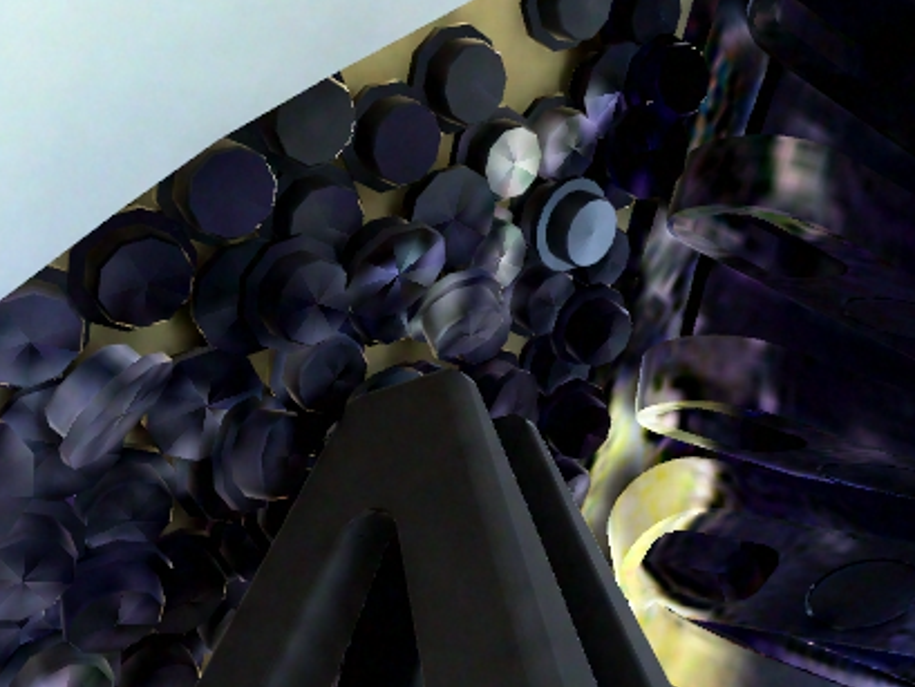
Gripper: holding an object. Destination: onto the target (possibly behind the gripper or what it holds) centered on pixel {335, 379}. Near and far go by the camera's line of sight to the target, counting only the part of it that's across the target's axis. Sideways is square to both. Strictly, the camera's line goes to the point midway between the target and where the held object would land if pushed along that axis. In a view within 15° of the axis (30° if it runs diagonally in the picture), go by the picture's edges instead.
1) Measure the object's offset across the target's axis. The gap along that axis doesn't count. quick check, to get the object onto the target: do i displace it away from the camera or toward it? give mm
toward the camera, 4 mm
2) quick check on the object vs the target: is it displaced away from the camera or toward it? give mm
away from the camera, 4 mm
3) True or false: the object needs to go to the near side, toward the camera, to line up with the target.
True
